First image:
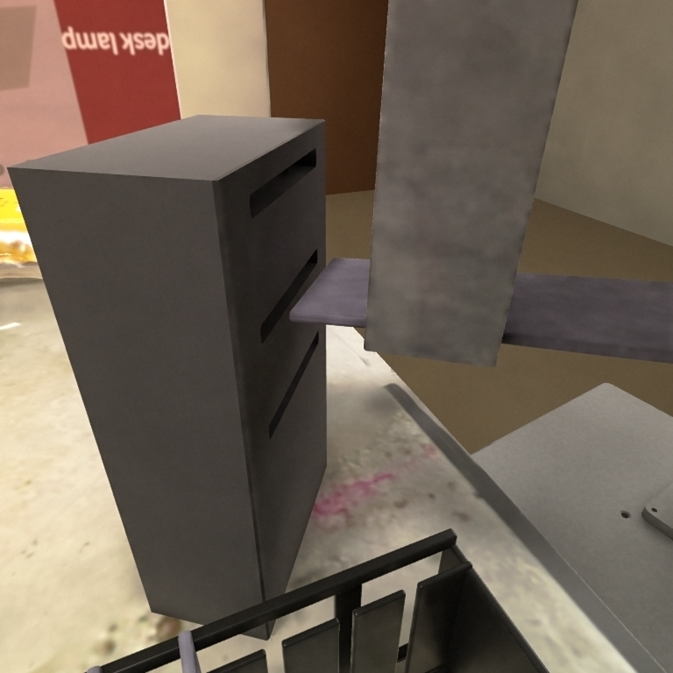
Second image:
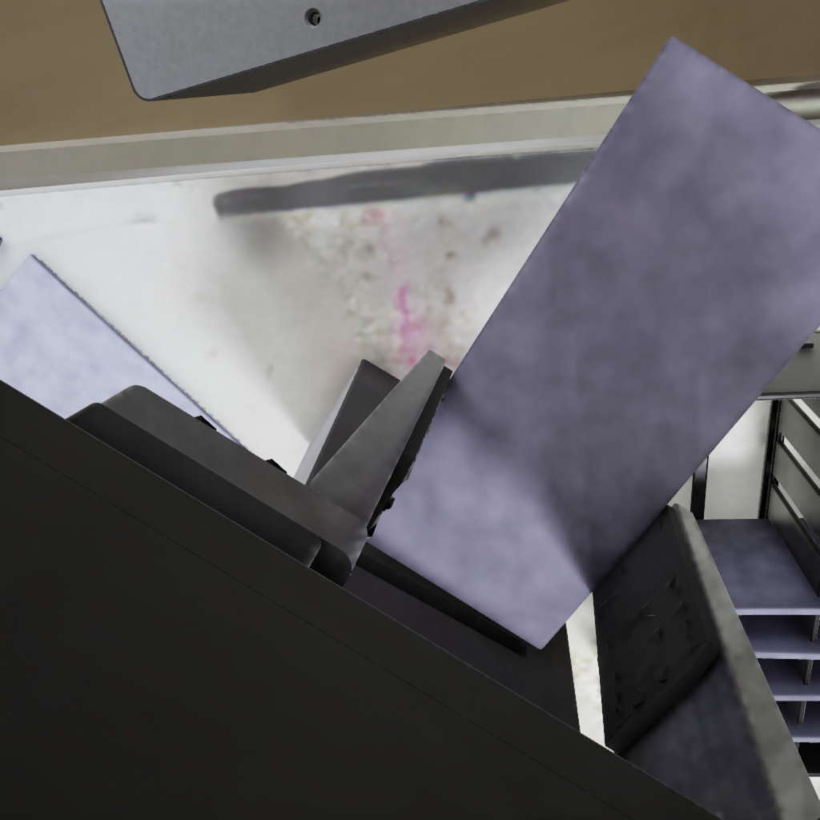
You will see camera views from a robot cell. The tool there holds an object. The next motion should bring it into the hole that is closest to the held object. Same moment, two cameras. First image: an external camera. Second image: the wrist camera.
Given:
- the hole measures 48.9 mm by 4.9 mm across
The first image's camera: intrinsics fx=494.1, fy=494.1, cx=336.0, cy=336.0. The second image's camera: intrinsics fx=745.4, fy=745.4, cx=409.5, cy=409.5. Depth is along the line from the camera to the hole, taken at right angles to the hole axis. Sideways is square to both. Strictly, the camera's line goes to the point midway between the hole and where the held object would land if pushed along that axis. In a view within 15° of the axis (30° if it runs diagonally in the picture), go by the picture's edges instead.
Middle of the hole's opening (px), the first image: (293, 289)
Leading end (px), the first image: (313, 284)
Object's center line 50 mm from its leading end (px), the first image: (517, 303)
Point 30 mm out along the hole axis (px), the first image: (409, 301)
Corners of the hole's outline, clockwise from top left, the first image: (317, 247), (317, 262), (261, 345), (260, 326)
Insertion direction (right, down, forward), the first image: [-0.98, -0.12, 0.19]
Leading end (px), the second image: (447, 589)
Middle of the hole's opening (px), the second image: (432, 599)
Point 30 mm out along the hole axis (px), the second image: (511, 501)
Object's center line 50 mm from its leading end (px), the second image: (584, 405)
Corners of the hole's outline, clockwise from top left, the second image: (337, 539), (526, 644), (526, 659), (332, 552)
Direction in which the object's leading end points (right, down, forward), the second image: [-0.49, 0.78, 0.40]
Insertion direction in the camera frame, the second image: [-0.51, 0.76, 0.40]
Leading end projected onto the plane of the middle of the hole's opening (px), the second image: (433, 607)
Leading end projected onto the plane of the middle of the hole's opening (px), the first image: (293, 282)

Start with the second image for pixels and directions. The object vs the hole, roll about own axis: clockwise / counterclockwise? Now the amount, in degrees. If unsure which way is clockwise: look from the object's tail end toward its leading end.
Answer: Clockwise, 7 deg

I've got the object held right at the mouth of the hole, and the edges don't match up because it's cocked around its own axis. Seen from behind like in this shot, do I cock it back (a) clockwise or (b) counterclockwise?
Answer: b

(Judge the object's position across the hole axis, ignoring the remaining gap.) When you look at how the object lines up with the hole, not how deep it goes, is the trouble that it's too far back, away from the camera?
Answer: No

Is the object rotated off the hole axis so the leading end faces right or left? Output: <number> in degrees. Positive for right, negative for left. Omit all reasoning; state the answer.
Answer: 2

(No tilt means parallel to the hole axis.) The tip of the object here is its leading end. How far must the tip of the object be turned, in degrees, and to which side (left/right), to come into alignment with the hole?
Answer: 2 degrees, left

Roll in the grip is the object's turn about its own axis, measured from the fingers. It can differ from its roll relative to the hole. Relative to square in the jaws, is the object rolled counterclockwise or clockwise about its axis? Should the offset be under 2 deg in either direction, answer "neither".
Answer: neither

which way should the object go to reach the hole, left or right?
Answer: left

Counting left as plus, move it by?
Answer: 1.1 mm

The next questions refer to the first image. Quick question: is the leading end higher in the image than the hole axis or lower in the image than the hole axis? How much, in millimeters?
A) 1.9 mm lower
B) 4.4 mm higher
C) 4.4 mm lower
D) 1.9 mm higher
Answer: D

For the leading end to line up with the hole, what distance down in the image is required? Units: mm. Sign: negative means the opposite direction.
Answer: 1.9
